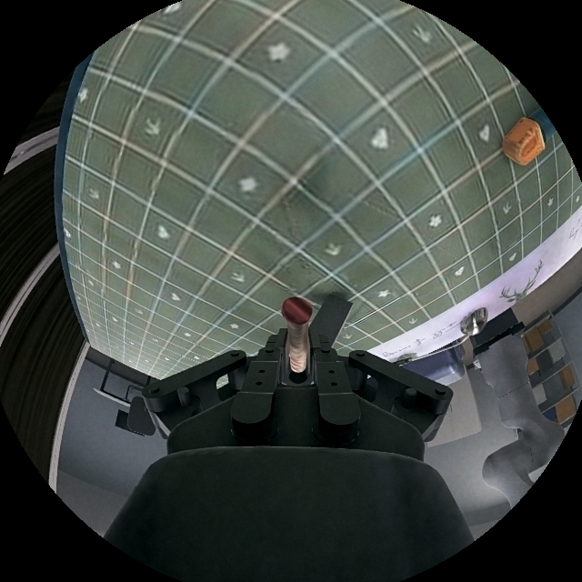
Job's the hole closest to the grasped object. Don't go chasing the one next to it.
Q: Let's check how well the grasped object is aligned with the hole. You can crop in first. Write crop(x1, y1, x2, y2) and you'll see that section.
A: crop(260, 300, 360, 400)
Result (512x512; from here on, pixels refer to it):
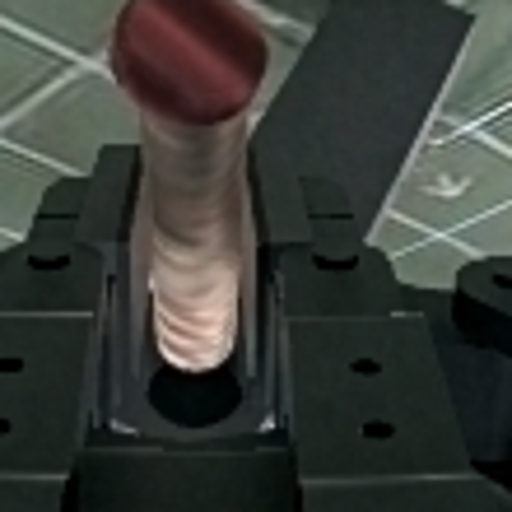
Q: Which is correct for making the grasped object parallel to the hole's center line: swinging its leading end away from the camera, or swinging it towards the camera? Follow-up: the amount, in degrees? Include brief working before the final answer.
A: If it were straight, the grasped object would be seen about 22° from end-on
It's seen about 24° from end-on
Its rear end leans 24 - 22 = 2° away from the camera, so its leading end points towards the camera
Answer: away, 2 degrees
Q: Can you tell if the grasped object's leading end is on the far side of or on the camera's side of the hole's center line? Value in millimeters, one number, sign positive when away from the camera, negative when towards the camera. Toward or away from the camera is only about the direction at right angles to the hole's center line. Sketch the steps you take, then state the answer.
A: Leading end at x=195, y=336, hole at x=195, y=380
Gap along the axis ≈ 8.4 mm
Pushed straight in, it lands at x=194, y=353
Its miss has a component of 27.2 px away from the camera
Scale that way ≈ 5.07 px/mm
Offset = 27.2 / 5.07 = 5.4 mm
Answer: 5.4
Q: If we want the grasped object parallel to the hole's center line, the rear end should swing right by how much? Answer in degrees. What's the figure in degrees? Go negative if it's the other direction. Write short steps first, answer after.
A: Leading end at x=195, y=336
50 mm back along its center line: x=195, y=188
If it were straight, that would be at x=202, y=202
The difference has a component of 7.6 px left
At about 7.3 px/mm, that's 7.6 / 7.3 = 1.0 mm
Its rear end leans asin(1.0 / 50) = 1° that way, so its leading end points right
Answer: 1
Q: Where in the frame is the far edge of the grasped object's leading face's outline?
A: x=197, y=302
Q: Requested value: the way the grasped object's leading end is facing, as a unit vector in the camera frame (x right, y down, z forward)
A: [0.03, 0.70, 0.71]
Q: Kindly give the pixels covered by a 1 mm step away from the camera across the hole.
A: 5.1
